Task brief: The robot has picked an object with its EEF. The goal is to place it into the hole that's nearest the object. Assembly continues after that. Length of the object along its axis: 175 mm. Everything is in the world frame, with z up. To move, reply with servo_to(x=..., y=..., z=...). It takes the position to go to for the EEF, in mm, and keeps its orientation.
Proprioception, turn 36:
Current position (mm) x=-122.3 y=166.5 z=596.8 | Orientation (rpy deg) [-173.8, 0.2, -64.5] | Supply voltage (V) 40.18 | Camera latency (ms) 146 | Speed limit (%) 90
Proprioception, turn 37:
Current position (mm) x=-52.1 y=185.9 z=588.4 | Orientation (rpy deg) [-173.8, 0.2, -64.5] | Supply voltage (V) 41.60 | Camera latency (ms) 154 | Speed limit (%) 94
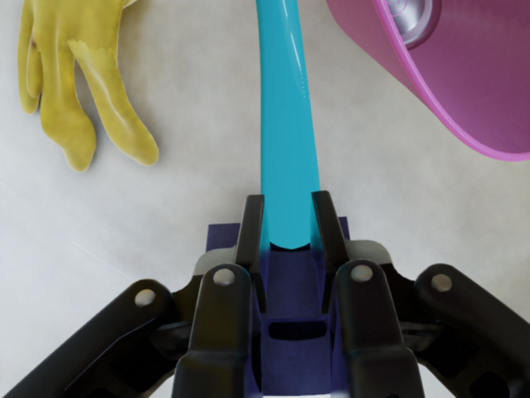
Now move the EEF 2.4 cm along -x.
servo_to(x=-76.1, y=185.9, z=588.4)
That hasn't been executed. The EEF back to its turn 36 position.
servo_to(x=-122.3, y=166.5, z=596.8)
